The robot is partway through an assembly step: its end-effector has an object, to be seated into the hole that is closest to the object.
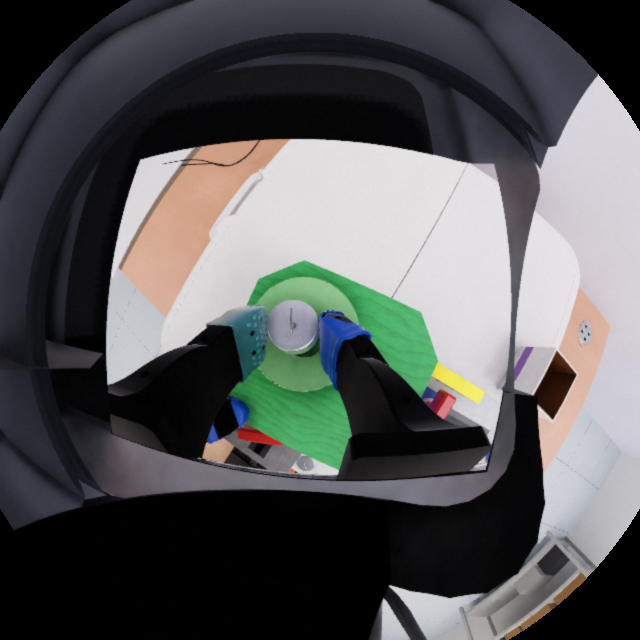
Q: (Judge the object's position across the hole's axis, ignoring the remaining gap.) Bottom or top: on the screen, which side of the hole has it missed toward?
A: top

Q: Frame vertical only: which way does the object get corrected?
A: Toward the bottom
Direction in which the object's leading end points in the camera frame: [-0.01, 0.22, 0.98]
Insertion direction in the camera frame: [0.14, 0.07, 0.99]

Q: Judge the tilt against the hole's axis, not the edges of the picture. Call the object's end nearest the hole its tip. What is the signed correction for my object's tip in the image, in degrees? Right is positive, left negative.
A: 9°

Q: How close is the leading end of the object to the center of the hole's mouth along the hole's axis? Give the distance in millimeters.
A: Can't tell exactly from nearly end-on: roughly 15 to 31 mm. A look from the side would help.
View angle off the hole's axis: 12°
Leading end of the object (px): (295, 330)

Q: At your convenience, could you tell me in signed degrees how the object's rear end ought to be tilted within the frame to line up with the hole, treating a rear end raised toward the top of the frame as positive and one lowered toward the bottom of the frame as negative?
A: -8°

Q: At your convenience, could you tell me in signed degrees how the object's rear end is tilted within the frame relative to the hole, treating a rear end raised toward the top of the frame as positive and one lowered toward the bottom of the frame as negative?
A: +8°
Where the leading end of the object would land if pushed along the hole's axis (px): (302, 331)
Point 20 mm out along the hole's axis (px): (292, 333)
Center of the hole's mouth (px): (300, 334)
